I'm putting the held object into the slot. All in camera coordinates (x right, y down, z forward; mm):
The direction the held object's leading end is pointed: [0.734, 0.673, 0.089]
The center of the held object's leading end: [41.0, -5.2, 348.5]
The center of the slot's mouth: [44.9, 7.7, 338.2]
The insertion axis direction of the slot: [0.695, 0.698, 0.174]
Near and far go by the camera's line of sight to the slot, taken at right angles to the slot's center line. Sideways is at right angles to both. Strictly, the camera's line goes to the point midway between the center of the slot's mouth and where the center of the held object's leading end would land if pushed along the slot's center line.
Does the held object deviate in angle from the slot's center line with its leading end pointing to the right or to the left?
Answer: right
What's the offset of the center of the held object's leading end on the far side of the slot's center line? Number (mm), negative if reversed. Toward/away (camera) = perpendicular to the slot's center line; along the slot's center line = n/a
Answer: 12.7
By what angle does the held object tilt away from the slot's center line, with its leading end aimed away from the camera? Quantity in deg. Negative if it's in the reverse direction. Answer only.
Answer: -5
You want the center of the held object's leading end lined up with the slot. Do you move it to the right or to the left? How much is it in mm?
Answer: 5.3 mm left
